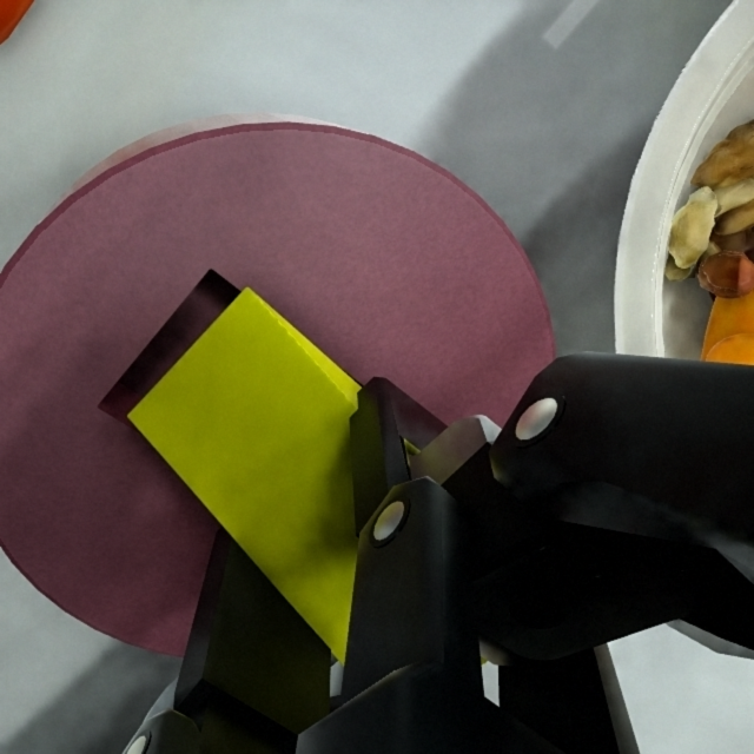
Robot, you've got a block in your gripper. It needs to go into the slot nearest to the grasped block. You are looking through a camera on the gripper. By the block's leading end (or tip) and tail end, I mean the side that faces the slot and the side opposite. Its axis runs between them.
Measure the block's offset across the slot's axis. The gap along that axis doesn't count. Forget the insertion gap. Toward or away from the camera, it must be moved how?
Toward the camera

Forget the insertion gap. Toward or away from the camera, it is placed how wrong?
Too far away from the camera

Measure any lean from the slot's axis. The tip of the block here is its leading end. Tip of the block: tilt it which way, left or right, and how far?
12° to the left

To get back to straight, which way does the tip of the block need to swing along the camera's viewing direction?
Toward the camera

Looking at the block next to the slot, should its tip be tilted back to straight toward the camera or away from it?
Its tip should be tilted back toward the camera.

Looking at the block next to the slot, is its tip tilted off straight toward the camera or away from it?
Its tip is tilted off away from the camera.

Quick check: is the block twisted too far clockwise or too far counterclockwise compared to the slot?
clockwise

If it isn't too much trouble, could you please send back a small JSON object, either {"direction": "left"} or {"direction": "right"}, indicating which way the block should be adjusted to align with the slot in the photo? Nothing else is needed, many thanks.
{"direction": "left"}

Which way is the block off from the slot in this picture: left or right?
right

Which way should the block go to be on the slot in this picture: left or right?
left
